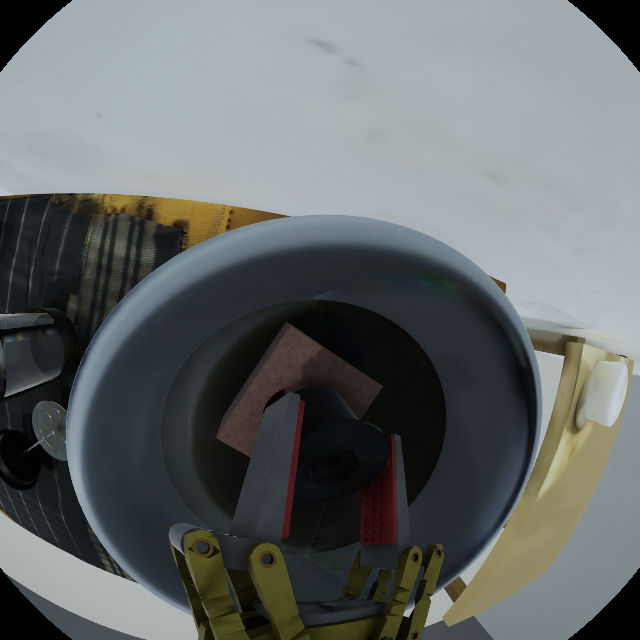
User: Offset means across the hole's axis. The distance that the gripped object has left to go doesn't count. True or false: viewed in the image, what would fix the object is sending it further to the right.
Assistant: False

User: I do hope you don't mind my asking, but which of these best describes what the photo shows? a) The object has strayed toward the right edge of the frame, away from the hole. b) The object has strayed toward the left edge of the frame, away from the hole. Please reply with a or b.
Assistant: a

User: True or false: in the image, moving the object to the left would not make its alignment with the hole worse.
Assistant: True

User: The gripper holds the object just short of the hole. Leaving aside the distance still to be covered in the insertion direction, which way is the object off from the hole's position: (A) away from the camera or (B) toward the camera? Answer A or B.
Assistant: B

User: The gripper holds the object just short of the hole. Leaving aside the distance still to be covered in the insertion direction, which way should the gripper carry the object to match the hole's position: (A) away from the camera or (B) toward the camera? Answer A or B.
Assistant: A

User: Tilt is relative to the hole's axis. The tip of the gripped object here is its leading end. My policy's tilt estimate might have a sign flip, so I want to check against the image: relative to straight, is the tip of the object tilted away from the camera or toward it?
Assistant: The tip is tilted toward the camera.

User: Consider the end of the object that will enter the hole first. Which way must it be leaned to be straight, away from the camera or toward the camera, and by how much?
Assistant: Away from the camera, 15°

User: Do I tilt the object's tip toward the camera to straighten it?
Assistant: No.
